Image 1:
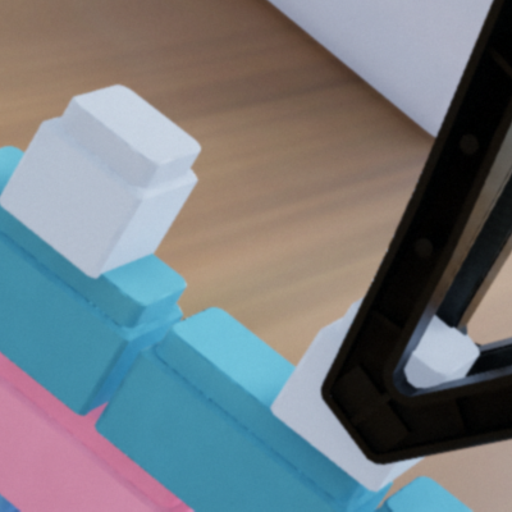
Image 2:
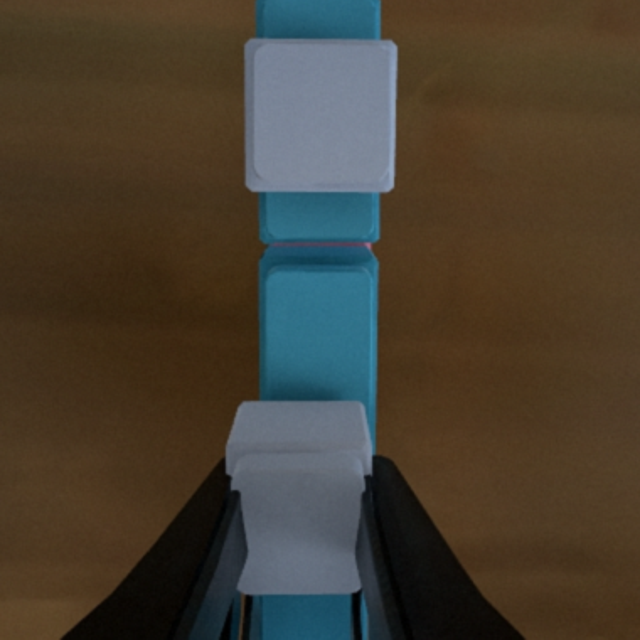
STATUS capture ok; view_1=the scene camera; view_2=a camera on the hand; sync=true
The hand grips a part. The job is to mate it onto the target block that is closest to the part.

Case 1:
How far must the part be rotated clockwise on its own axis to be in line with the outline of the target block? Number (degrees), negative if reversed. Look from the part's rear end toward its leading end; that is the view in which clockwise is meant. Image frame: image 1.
+1

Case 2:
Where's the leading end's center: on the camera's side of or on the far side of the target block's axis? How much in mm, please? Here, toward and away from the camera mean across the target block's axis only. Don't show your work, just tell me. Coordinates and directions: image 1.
Camera's side, 5.1 mm

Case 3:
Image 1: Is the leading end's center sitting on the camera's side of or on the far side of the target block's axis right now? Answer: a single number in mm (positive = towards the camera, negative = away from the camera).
+5.1

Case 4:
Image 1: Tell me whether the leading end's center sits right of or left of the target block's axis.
Right
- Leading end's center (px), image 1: (346, 434)
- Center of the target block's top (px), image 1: (285, 389)
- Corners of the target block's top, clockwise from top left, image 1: (165, 326), (216, 302), (404, 451), (359, 481)
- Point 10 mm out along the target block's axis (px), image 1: (318, 338)
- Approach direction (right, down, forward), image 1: [-0.48, 0.79, 0.39]
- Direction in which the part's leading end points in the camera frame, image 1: [-0.48, 0.78, 0.40]
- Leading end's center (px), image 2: (301, 460)
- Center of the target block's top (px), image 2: (318, 383)
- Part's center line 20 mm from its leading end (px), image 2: (298, 530)
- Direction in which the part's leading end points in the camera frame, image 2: [0.00, -0.12, 0.99]
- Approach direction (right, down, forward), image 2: [-0.01, -0.11, 0.99]
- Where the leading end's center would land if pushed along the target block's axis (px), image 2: (302, 455)
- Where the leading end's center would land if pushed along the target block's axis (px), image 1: (341, 443)
